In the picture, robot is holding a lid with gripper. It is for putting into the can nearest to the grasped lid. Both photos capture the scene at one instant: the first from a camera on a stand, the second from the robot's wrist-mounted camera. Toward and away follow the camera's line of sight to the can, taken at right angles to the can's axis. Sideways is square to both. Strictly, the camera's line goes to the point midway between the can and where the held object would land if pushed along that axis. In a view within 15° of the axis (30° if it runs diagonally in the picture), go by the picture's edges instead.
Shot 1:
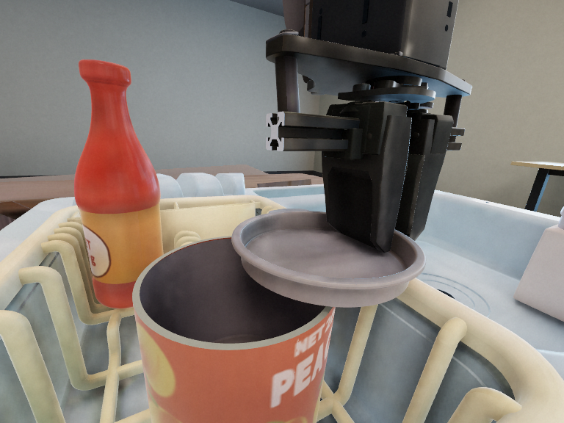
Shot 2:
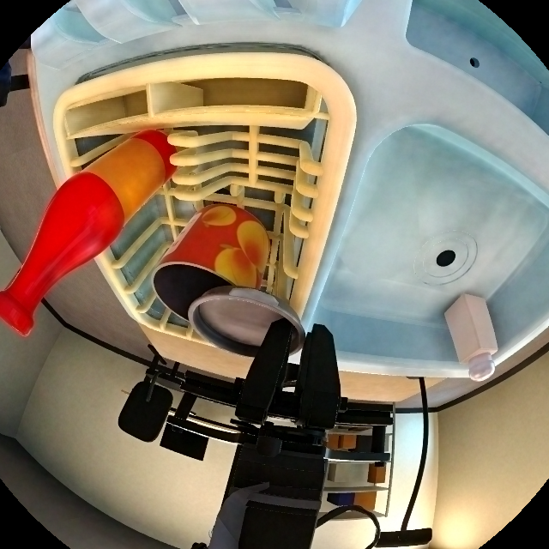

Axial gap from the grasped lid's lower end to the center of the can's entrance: 2.4 mm
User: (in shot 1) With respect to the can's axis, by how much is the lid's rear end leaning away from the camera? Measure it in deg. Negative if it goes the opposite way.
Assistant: 1.6
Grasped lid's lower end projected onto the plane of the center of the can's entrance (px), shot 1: x=320, y=262
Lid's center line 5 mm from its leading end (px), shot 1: x=322, y=244
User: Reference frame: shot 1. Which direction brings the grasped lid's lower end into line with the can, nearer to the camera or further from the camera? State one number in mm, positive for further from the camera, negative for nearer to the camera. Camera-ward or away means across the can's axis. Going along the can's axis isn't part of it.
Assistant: -10.7
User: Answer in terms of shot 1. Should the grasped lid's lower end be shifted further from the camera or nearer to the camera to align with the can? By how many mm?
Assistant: Nearer, 10.7 mm
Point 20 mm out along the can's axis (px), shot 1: x=242, y=215
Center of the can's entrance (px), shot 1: x=241, y=272
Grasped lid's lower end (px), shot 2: x=248, y=320
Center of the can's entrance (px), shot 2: x=199, y=301
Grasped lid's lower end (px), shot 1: x=321, y=256
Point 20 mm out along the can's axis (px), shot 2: x=187, y=331
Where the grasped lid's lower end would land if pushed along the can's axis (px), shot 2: x=249, y=317
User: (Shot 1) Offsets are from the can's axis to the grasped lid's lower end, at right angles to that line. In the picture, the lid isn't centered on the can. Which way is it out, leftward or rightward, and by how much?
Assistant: Rightward, 27.6 mm
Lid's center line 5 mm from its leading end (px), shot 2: x=246, y=328
